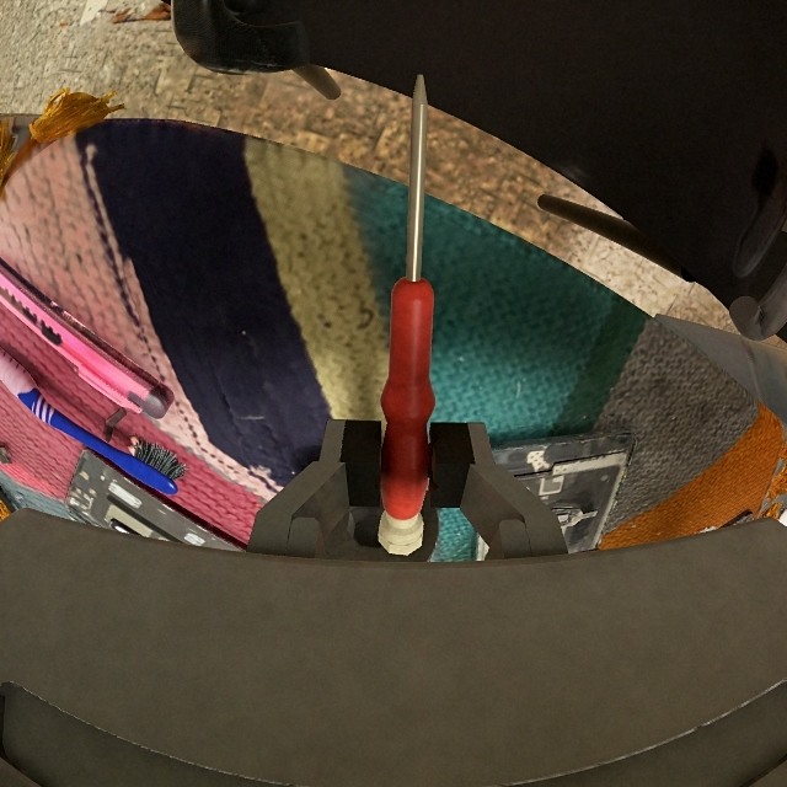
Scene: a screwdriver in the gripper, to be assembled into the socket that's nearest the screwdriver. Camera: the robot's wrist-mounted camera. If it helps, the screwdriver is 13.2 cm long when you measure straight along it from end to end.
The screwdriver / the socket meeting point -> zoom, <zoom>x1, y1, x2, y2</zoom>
<zoom>270, 420, 500, 650</zoom>
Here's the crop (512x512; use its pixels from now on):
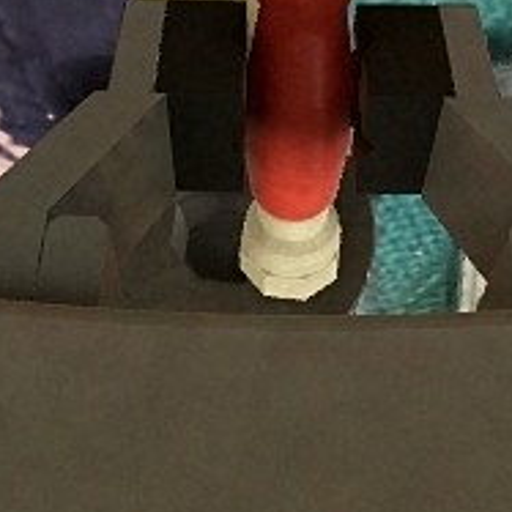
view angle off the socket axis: 15 degrees
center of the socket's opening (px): (226,229)
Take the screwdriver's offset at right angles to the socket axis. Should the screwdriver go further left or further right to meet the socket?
left
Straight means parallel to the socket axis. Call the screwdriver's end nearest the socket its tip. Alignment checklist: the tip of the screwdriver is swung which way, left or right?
left
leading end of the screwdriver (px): (289,259)
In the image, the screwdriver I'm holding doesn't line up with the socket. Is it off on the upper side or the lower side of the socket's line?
lower
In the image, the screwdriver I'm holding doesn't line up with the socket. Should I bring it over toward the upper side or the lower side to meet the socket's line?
upper
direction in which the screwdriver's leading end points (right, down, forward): [-0.02, 0.81, 0.59]
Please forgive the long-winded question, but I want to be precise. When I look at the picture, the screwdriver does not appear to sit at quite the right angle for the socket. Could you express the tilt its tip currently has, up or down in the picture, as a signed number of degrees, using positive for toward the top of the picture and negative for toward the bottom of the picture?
-20°
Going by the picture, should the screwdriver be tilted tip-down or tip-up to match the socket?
tip-up
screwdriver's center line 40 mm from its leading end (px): (299,83)
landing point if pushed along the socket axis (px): (289,266)
